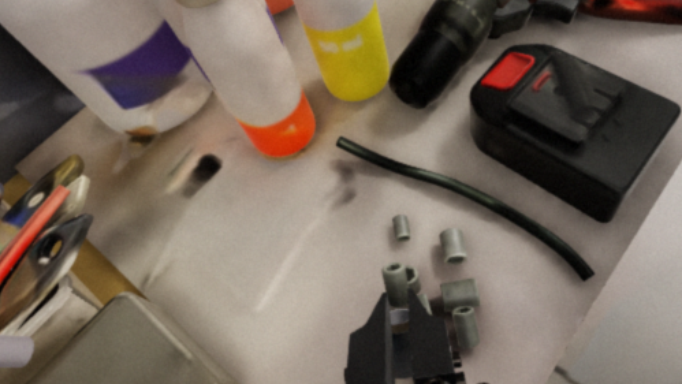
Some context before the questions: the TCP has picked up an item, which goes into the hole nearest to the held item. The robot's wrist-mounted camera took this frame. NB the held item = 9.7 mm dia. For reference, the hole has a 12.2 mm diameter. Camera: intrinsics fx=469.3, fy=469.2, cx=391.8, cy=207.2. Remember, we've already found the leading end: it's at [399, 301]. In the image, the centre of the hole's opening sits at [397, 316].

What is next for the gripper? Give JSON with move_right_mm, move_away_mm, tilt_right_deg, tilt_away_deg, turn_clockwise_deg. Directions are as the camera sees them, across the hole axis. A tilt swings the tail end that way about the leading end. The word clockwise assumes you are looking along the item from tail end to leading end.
{"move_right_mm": -2.4, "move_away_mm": 2.4, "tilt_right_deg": -1, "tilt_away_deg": 2, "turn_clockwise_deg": 0}
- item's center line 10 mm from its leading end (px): [395, 281]
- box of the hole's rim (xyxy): [383, 309, 411, 324]
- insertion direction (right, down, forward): [0.20, 0.94, 0.27]
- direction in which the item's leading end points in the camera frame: [0.18, 0.93, 0.31]
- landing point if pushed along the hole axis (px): [403, 318]
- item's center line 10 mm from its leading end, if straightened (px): [395, 280]
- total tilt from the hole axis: 2.3°
